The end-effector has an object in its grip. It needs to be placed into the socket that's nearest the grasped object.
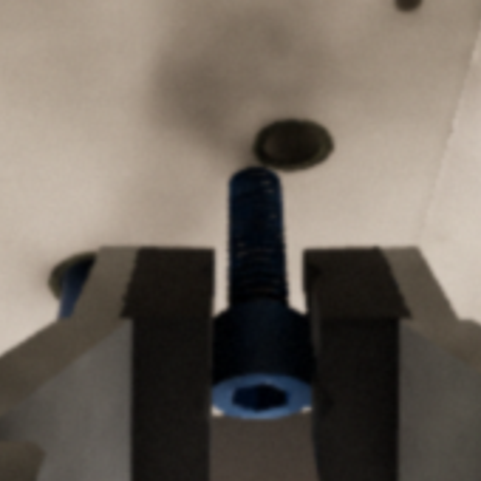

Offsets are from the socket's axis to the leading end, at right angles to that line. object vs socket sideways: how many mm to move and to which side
6.3 mm, right

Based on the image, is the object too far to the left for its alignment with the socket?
Yes

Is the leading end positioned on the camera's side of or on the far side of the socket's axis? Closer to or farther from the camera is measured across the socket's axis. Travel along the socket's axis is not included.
far side

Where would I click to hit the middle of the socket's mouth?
[292, 146]

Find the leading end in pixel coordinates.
[254, 183]

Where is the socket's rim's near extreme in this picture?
[291, 127]

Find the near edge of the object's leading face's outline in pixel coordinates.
[252, 166]

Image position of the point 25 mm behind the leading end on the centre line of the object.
[261, 369]

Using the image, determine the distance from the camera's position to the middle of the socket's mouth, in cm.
10.5 cm

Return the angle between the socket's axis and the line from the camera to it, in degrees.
52 degrees

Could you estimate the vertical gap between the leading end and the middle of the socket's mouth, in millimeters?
3.2 mm

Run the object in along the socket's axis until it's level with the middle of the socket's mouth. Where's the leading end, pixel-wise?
[253, 164]
